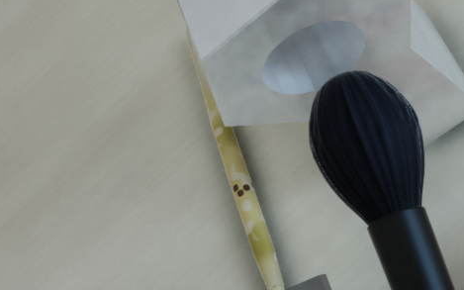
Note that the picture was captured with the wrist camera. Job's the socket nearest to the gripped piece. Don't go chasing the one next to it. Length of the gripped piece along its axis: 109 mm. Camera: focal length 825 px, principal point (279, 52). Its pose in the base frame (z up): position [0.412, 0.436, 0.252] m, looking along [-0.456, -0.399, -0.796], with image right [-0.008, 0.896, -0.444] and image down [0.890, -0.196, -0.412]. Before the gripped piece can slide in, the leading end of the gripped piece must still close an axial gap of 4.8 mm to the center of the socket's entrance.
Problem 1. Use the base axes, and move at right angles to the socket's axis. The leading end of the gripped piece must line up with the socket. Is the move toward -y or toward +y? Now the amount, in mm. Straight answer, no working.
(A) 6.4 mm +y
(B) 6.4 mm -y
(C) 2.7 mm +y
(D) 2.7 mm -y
D
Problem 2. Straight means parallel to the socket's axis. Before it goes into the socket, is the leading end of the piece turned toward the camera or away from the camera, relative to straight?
toward
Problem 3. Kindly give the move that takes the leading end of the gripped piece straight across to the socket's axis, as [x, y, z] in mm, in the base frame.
[1.1, -2.7, 6.2]
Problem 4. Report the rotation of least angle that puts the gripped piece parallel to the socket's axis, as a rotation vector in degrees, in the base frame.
[4, -9, 7]
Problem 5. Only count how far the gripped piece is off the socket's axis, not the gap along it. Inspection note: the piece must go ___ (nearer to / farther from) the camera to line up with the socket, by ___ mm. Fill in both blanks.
Nearer to, 5.6 mm
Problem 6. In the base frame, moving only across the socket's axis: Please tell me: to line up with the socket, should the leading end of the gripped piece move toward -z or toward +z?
+z
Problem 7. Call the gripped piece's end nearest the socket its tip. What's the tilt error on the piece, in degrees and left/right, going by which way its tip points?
5° right
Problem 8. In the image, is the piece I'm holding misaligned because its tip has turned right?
Yes
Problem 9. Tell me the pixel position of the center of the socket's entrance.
(314, 58)
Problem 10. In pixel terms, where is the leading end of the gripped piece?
(341, 76)
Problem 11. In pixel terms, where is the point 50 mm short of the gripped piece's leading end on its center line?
(414, 266)
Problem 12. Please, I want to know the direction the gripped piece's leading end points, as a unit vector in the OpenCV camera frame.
[-0.31, -0.86, 0.40]
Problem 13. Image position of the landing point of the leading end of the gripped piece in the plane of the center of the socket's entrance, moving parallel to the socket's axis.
(334, 62)
